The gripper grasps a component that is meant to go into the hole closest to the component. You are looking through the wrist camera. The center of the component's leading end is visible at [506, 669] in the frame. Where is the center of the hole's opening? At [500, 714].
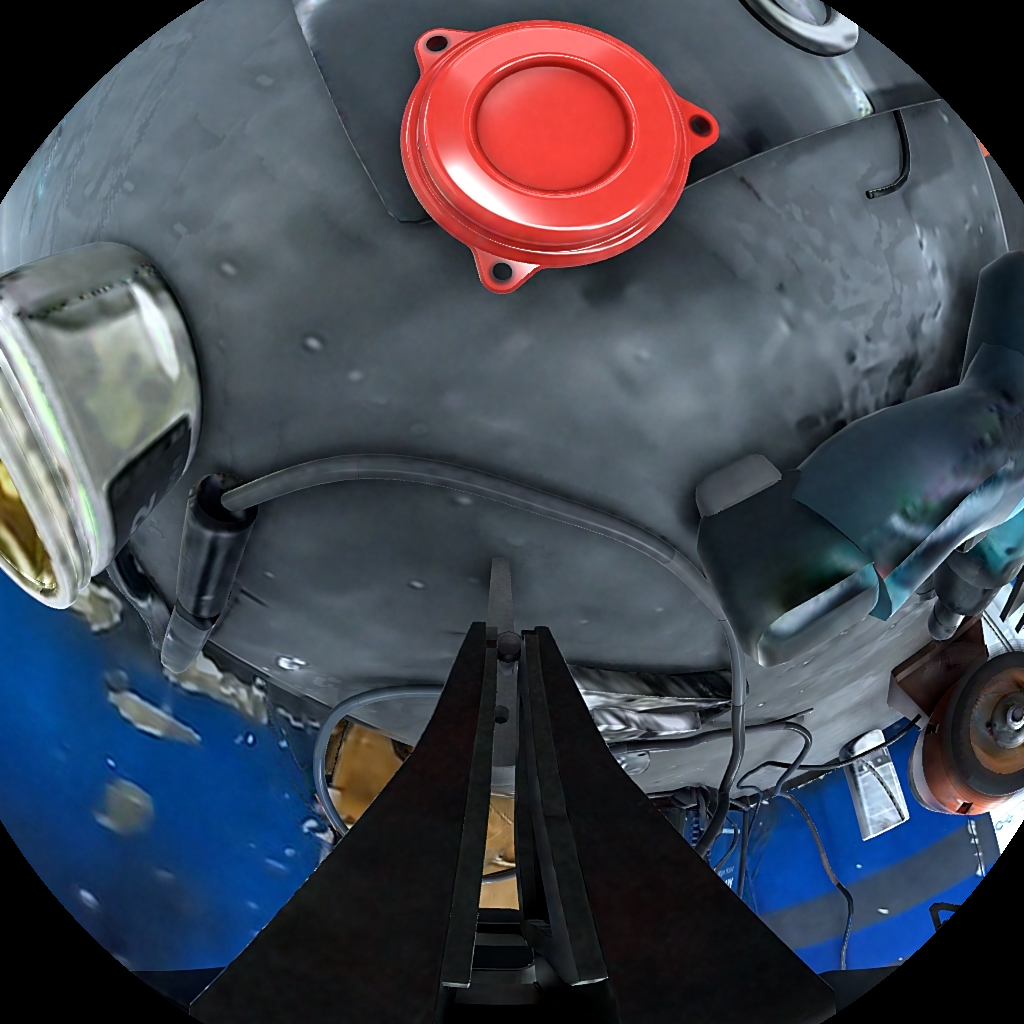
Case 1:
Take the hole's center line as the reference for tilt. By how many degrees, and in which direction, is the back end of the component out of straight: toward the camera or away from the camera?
5°, toward the camera
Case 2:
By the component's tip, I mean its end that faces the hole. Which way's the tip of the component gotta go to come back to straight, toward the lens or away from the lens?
Toward
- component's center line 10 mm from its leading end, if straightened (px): [508, 645]
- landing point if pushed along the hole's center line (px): [502, 713]
